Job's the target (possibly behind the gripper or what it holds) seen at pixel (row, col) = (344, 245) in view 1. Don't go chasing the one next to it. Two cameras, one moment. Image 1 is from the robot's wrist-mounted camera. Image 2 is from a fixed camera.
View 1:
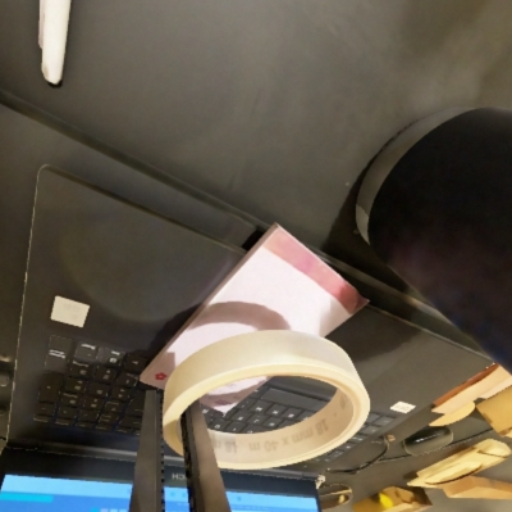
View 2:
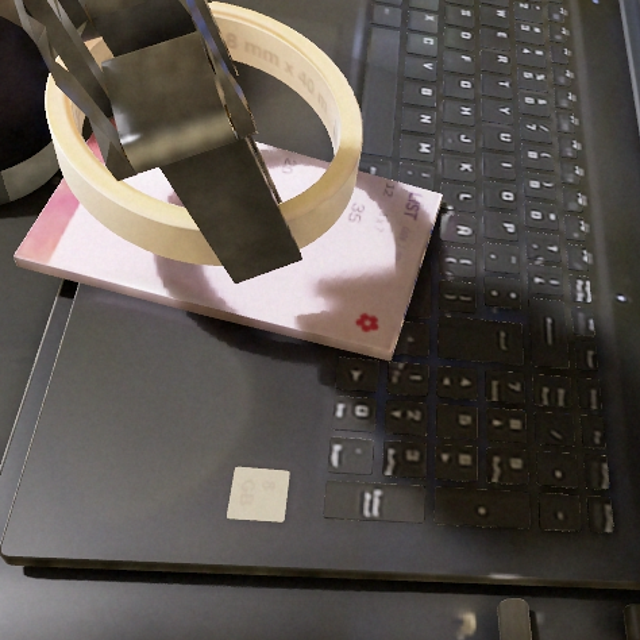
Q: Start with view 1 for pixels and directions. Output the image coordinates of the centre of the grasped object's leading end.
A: [256, 395]
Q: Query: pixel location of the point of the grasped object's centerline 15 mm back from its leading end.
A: [260, 420]
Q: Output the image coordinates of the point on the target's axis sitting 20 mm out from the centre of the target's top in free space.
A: [252, 367]
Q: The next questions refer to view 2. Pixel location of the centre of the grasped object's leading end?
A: [212, 146]
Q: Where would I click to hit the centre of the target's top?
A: [245, 221]
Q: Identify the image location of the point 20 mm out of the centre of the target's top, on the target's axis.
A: [244, 186]
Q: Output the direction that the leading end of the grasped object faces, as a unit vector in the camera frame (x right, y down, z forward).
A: [-0.26, 0.48, 0.84]
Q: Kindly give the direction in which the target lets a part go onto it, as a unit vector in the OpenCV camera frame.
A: [-0.22, 0.56, 0.80]
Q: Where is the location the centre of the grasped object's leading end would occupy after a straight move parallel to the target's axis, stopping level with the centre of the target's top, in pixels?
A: [220, 239]
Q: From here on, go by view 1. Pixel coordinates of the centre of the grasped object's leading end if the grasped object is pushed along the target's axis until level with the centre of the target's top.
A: [239, 332]
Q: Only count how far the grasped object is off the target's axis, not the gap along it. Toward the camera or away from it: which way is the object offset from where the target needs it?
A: Toward
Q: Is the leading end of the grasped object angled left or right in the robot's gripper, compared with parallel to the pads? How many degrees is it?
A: Right, 6°
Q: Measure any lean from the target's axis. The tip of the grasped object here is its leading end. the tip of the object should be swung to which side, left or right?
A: left
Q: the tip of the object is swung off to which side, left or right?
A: right
